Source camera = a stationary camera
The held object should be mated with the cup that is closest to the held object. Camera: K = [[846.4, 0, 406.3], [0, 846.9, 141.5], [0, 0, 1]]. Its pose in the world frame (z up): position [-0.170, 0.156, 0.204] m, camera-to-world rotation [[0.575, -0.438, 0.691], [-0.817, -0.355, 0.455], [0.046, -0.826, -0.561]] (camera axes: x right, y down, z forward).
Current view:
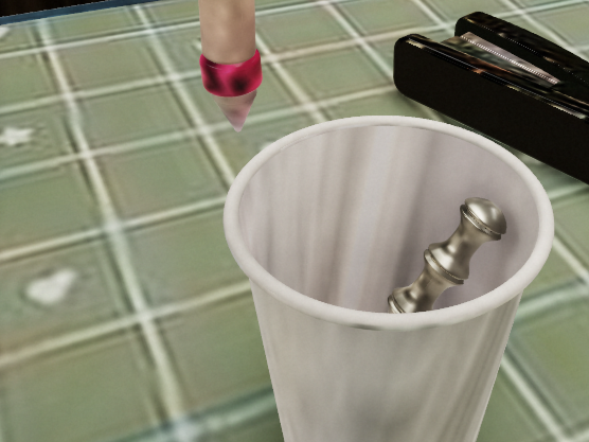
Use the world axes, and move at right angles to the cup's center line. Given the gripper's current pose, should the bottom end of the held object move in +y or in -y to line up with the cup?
-y
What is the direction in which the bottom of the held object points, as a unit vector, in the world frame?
[-0.01, 0.01, -1.00]
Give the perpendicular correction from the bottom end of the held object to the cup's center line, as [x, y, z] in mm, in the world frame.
[18.8, -27.0, 0.0]
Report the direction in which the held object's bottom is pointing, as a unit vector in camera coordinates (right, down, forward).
[-0.06, 0.83, 0.56]
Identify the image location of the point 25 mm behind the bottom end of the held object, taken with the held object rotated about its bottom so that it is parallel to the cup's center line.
(229, 24)
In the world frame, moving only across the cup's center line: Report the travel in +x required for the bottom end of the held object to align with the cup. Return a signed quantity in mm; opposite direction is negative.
19
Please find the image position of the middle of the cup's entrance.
(390, 201)
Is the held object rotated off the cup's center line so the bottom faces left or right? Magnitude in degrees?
left, 1°
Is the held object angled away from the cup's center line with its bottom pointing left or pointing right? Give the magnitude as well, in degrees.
left, 1°
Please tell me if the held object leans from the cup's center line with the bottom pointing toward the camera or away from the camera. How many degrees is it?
0°
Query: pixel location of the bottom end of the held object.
(238, 131)
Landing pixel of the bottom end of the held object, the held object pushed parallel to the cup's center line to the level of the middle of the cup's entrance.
(243, 195)
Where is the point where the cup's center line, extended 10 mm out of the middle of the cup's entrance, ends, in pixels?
(391, 165)
